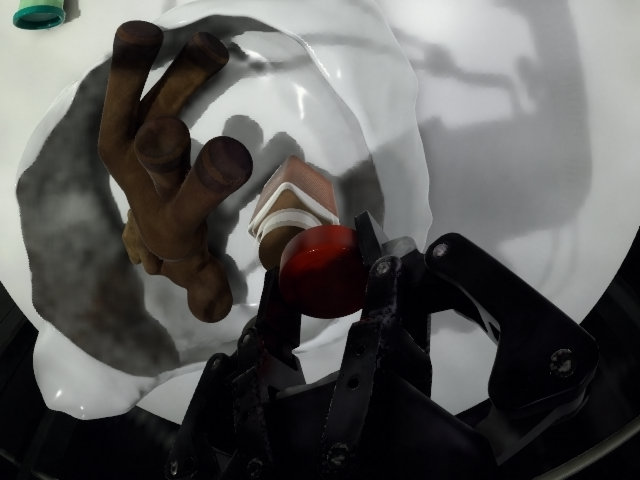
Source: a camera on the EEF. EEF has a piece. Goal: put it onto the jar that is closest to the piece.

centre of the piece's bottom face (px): [328, 264]
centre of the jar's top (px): [289, 254]
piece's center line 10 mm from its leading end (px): [329, 279]
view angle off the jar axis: 32°
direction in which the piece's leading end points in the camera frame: [-0.02, -0.57, 0.82]
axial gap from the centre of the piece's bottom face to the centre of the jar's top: 14.3 mm
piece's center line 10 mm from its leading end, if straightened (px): [329, 277]
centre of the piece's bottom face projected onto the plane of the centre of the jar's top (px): [327, 248]
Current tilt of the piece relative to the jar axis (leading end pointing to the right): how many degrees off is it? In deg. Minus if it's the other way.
0
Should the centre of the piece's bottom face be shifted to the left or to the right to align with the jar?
left
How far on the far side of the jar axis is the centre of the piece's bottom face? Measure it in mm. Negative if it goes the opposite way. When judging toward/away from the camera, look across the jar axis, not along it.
-3.9
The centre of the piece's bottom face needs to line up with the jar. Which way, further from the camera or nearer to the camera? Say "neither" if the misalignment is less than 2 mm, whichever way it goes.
further
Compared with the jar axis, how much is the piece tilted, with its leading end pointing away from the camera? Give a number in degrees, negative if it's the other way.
-6
